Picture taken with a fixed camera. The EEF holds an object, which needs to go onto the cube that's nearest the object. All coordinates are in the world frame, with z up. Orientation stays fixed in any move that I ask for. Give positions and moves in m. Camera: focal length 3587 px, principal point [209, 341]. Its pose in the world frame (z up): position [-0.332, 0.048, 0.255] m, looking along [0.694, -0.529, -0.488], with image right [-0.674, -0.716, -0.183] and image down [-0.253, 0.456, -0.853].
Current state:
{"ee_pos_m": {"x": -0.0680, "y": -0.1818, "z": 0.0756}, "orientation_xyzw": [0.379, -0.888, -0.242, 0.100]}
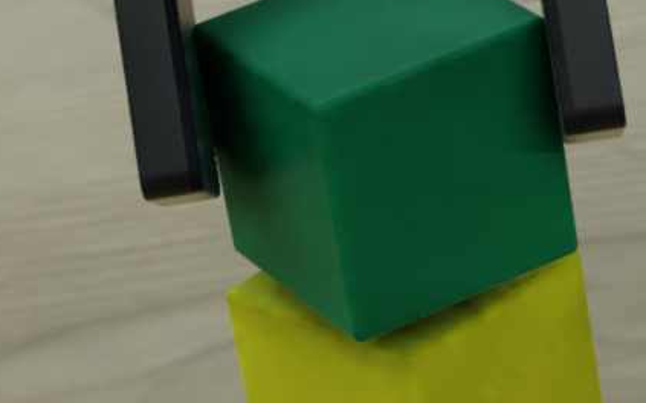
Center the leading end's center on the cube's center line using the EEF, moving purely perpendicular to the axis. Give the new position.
{"x": -0.0663, "y": -0.1823, "z": 0.0756}
